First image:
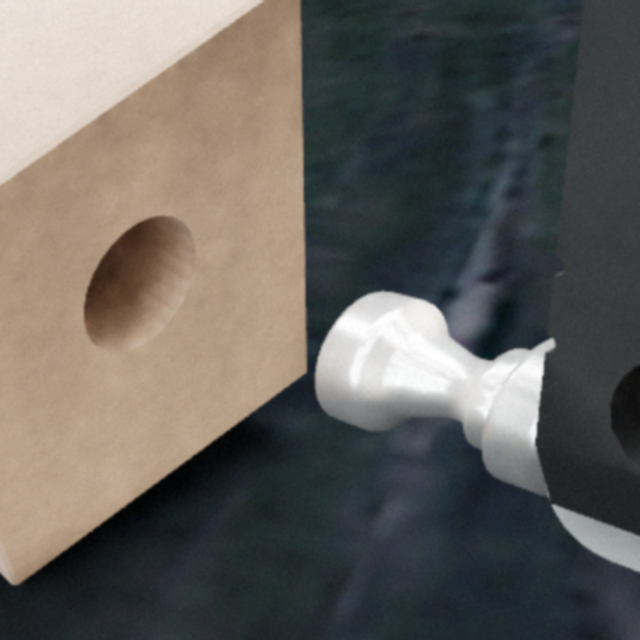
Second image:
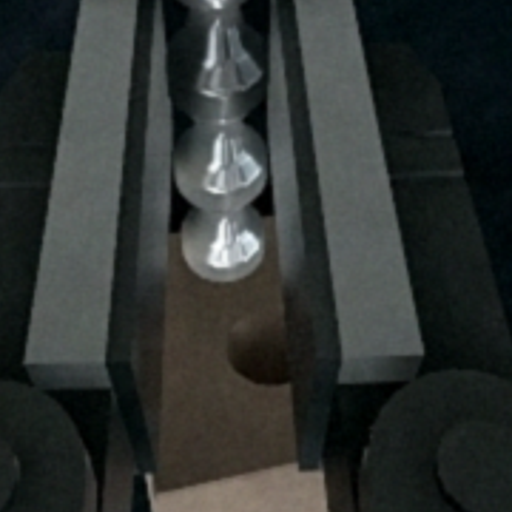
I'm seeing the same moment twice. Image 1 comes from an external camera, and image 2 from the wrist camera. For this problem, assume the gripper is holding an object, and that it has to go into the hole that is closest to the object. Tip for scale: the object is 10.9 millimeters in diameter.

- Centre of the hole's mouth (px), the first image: (140, 287)
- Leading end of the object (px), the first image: (360, 356)
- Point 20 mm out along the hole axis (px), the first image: (289, 380)
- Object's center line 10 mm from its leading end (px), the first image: (459, 386)
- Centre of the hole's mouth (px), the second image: (270, 346)
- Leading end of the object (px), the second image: (223, 247)
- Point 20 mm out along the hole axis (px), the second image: (272, 252)
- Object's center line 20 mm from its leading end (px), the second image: (220, 155)
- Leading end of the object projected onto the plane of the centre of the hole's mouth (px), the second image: (226, 347)
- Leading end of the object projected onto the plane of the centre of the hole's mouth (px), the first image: (194, 260)

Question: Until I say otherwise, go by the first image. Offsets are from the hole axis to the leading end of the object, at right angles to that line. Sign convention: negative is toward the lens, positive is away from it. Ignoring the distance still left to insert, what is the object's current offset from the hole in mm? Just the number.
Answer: 4.9

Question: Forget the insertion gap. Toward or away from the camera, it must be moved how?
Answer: Toward the camera

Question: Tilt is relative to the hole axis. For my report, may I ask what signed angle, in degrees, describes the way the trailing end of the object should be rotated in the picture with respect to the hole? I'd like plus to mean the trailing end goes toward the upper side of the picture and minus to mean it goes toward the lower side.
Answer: -9°

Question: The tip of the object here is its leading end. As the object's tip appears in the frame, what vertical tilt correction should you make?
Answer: Tip tilted up

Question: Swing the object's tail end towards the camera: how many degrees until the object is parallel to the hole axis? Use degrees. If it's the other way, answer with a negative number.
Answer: -8
